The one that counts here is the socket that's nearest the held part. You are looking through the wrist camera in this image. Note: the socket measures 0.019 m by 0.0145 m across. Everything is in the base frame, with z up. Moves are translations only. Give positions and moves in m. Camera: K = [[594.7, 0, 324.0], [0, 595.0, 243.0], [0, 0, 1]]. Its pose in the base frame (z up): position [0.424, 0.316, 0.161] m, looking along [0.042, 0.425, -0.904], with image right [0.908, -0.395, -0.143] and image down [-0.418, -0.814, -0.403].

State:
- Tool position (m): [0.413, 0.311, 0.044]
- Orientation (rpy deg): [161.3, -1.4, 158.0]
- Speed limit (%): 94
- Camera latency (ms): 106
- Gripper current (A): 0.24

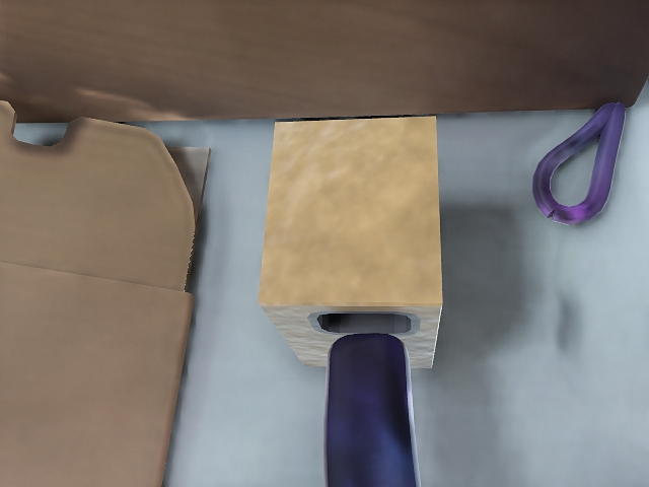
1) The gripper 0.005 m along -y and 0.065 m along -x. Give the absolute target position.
[0.348, 0.306, 0.044]
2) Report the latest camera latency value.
106 ms
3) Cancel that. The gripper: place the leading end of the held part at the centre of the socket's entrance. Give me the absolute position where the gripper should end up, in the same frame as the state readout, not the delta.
[0.414, 0.313, 0.047]
